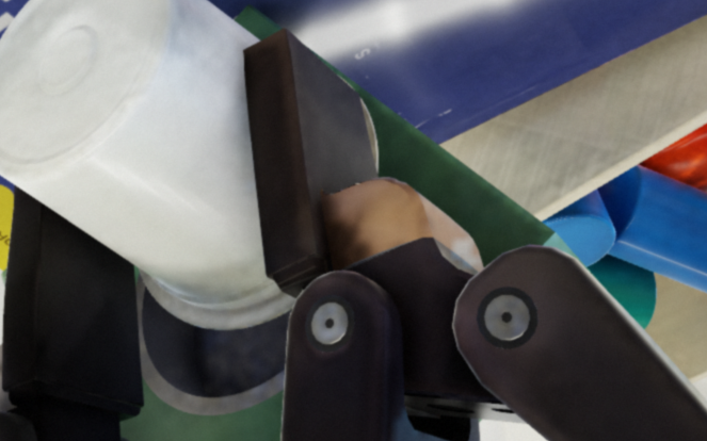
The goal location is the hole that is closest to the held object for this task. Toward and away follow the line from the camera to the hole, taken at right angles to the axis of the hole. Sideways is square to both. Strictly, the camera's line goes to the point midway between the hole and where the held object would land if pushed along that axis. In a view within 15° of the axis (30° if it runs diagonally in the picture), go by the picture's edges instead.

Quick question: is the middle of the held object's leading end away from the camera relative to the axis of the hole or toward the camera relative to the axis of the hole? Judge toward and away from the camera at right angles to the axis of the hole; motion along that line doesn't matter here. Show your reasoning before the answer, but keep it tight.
Leading end at (246, 187), hole at (243, 261)
Gap along the axis ≈ 13.4 mm
Pushed straight in, it lands at (291, 223)
Its miss has a component of 15.8 px toward the camera
Scale that way ≈ 3.59 px/mm
Offset = 15.8 / 3.59 = 4.4 mm
Final answer: toward
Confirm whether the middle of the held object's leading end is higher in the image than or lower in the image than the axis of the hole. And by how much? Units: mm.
higher, 10.9 mm
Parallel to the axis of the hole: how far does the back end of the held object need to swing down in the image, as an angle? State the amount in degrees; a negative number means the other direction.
-2
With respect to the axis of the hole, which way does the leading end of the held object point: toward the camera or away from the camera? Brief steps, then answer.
Leading end at (246, 187)
30 mm back along its center line: (137, 107)
If it were straight, that would be at (127, 91)
The difference has a component of 15.5 px toward the camera
At about 3.15 px/mm, that's 15.5 / 3.15 = 4.9 mm
Its back end leans asin(4.9 / 30) = 9° that way, so its leading end points away from the camera
Final answer: away
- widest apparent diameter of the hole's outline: 279 px
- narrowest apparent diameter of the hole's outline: 184 px
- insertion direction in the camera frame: [0.62, 0.54, 0.57]
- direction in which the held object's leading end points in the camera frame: [0.56, 0.45, 0.70]
